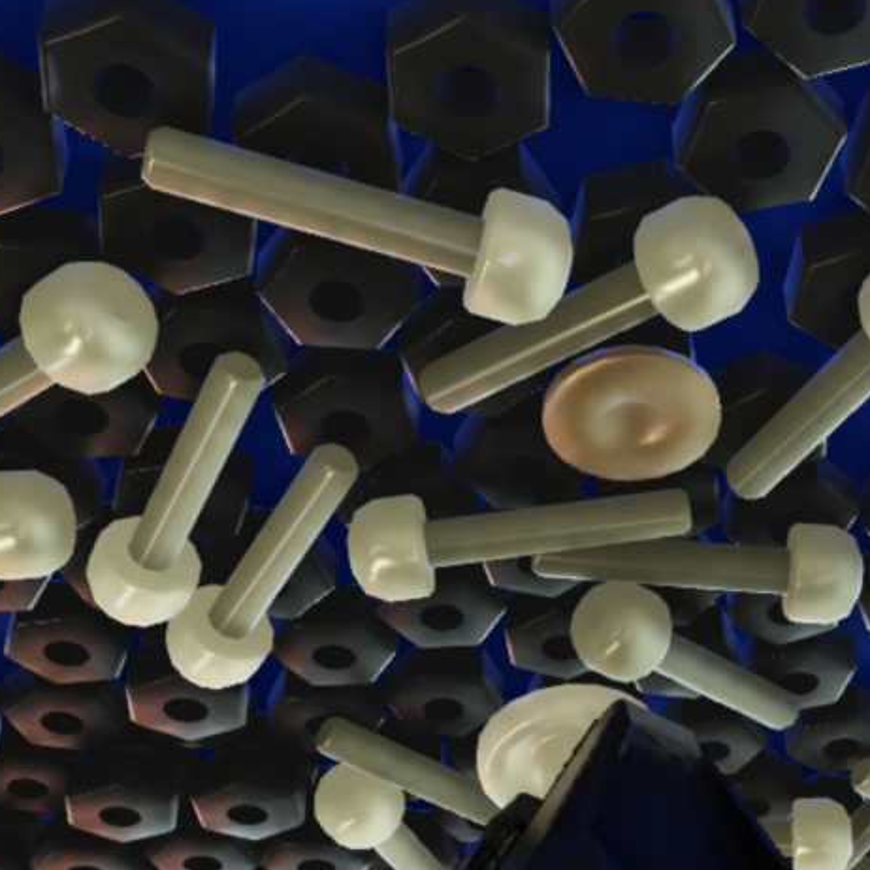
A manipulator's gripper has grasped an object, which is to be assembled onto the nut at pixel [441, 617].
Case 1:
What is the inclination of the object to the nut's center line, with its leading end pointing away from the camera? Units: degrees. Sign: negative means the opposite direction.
+8
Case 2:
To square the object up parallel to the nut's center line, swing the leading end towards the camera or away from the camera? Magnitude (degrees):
Towards, 8°
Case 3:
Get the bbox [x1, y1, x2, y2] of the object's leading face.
[477, 684, 659, 803]
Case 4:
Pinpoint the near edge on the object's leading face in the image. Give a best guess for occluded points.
[571, 683]
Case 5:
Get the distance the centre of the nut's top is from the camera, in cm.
11.5 cm
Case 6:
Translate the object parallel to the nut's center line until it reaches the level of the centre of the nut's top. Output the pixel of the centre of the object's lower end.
[566, 614]
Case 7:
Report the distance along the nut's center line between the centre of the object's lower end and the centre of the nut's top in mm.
10.3 mm
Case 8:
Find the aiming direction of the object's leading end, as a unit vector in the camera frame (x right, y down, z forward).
[-0.14, -0.73, 0.67]
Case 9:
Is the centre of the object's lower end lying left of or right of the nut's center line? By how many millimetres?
Right, 8.2 mm
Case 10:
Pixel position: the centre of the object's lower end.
[569, 746]
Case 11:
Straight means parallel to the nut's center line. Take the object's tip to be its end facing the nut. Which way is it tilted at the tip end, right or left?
left
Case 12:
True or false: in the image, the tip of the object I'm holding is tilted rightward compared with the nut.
False
